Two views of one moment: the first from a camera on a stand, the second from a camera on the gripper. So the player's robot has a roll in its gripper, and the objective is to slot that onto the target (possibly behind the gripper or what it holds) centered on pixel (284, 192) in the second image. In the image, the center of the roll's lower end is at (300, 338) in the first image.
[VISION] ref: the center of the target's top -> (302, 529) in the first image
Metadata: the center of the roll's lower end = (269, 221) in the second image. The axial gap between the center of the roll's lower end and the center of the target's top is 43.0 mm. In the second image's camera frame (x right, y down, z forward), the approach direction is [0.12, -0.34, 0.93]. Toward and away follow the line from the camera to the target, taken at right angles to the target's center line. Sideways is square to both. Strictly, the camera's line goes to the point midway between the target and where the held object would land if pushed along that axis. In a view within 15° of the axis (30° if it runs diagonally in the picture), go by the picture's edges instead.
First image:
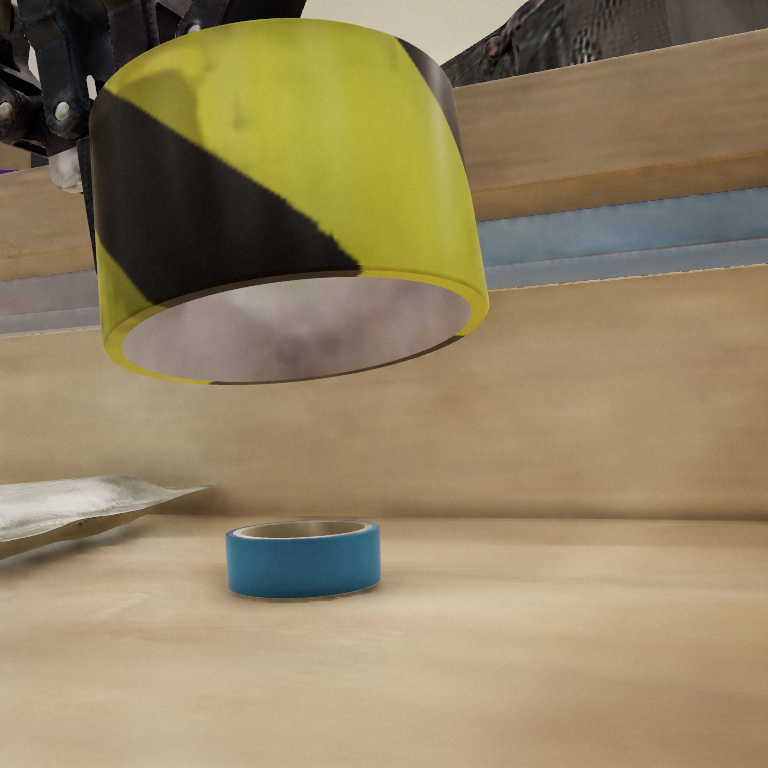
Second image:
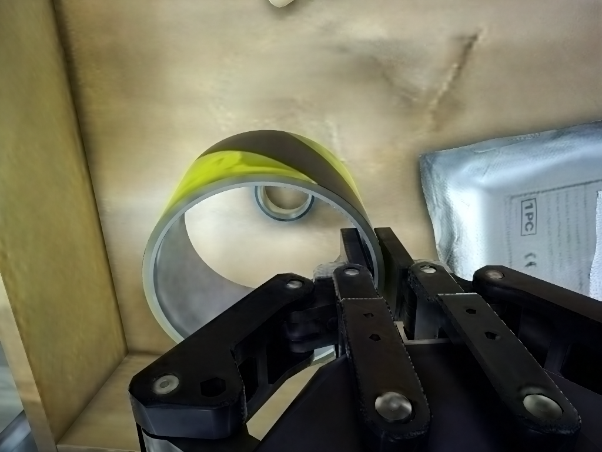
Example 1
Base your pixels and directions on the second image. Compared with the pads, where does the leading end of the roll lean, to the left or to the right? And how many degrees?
0 deg
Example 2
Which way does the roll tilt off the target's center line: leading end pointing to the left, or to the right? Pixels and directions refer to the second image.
Left
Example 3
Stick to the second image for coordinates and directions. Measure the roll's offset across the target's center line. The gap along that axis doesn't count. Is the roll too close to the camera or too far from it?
Too far
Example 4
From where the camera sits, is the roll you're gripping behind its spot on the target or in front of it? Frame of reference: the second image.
Behind
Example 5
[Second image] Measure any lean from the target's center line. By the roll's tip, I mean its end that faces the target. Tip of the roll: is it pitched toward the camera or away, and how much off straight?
Toward, 2°
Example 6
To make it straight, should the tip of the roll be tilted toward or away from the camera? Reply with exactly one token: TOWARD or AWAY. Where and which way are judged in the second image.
AWAY
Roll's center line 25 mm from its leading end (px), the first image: (289, 235)
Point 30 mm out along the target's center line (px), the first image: (298, 395)
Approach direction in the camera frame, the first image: [0.04, 1.00, -0.03]
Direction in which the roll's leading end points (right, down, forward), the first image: [0.13, 0.97, -0.21]
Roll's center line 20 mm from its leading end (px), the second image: (268, 242)
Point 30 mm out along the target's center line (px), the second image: (274, 209)
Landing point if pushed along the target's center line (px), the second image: (283, 195)
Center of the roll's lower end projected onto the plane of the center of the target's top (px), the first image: (307, 528)
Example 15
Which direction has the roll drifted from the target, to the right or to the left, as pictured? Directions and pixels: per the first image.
It has drifted to the right.
